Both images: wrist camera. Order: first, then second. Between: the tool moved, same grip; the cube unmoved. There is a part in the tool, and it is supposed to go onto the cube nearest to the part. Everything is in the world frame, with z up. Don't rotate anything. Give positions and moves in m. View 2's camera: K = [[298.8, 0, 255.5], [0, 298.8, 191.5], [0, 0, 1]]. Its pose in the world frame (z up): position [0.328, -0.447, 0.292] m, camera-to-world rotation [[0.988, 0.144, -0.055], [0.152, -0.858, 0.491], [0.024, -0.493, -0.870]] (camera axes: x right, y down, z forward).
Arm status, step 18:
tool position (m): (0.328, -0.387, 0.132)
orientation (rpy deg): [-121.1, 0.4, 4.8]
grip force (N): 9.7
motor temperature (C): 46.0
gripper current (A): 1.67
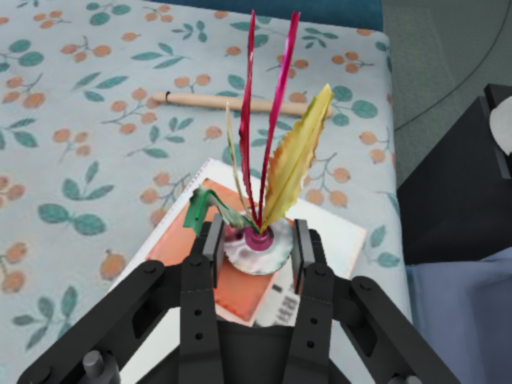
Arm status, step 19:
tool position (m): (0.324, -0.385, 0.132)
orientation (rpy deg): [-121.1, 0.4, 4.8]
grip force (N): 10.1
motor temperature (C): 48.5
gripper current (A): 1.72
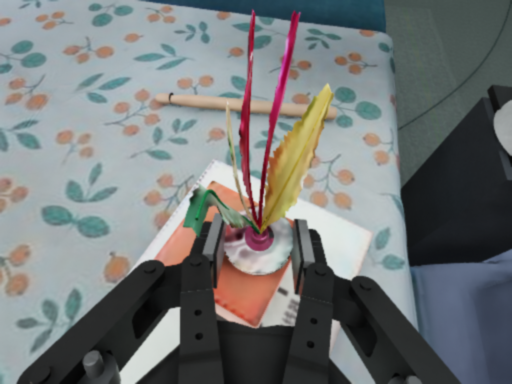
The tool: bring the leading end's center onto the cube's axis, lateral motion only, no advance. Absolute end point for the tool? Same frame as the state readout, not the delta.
(0.307, -0.386, 0.132)
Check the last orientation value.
[-121.1, 0.4, 4.8]
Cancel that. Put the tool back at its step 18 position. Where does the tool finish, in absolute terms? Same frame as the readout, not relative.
(0.328, -0.387, 0.132)
